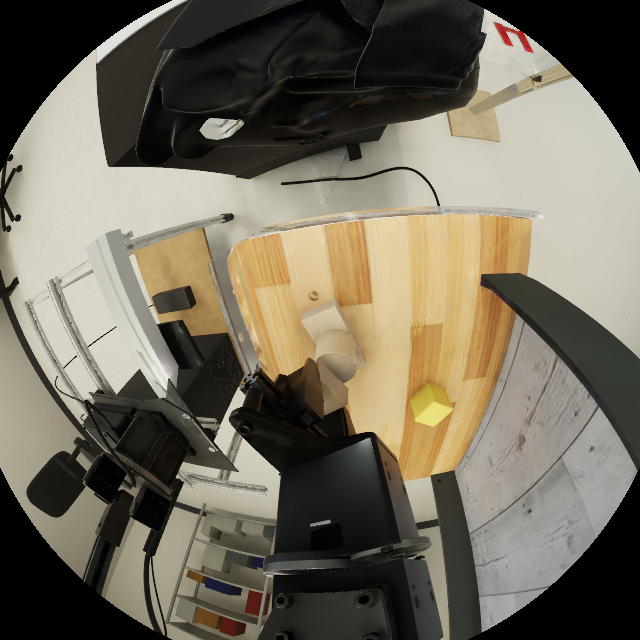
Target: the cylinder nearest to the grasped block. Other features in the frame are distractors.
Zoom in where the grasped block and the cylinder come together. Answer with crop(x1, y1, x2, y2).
crop(270, 320, 390, 440)
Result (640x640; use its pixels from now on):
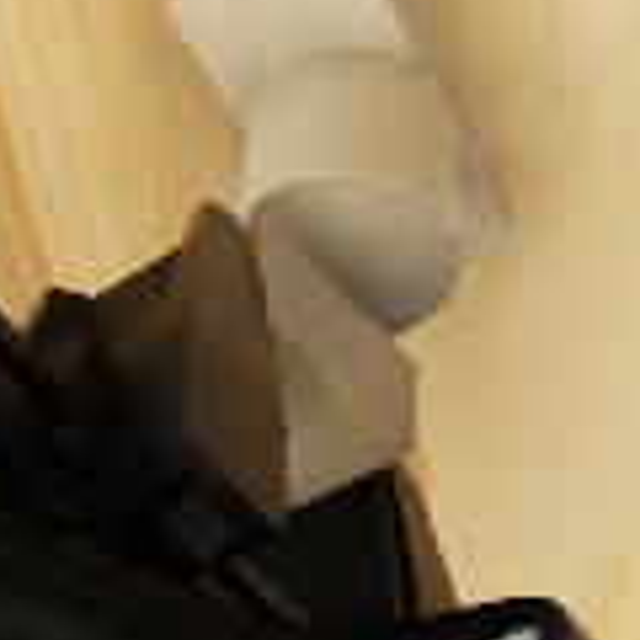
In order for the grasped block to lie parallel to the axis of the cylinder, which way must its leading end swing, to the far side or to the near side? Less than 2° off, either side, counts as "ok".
ok
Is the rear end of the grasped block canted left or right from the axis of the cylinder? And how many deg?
Left, 2°
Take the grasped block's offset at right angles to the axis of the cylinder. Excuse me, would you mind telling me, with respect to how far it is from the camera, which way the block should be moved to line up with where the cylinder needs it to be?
Nearer the camera
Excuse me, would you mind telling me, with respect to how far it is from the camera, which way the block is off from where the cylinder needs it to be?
Too far from the camera
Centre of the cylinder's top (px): (345, 263)
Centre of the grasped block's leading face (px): (251, 347)
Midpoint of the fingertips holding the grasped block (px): (234, 382)
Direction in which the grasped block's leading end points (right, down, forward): [0.11, -0.47, 0.88]
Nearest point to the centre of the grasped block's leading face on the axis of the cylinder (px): (342, 321)
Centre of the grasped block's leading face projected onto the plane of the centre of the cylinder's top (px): (259, 290)
